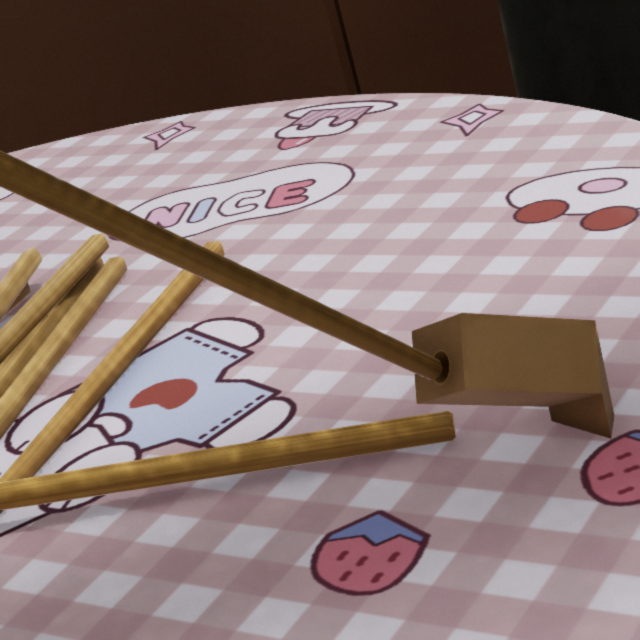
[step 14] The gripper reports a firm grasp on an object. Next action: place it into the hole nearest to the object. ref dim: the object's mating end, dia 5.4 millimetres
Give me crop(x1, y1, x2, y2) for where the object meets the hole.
crop(310, 280, 480, 450)
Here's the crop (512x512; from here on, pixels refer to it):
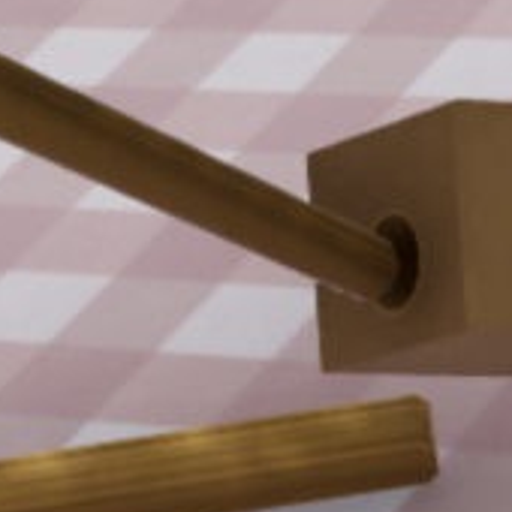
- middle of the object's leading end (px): (382, 274)
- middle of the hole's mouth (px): (392, 262)
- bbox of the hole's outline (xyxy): [366, 214, 419, 310]
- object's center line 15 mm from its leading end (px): (237, 207)
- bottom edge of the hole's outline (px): (391, 311)
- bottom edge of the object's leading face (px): (373, 305)
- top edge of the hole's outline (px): (394, 213)
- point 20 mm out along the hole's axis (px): (172, 254)
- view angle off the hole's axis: 57°
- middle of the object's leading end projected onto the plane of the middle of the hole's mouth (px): (403, 275)
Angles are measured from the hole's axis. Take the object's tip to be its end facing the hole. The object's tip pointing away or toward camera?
away
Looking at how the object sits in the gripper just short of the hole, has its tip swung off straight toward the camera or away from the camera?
Its tip has swung 5° away from the camera.
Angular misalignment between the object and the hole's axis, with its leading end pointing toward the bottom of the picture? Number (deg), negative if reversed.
18
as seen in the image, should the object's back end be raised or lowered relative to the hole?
it should be lowered.
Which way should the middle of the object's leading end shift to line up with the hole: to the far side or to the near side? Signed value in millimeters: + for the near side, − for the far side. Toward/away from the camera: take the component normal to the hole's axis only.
-2
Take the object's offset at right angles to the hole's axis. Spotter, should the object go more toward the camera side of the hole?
No
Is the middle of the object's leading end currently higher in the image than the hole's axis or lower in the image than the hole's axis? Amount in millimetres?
1 mm lower
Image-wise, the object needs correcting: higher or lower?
Higher
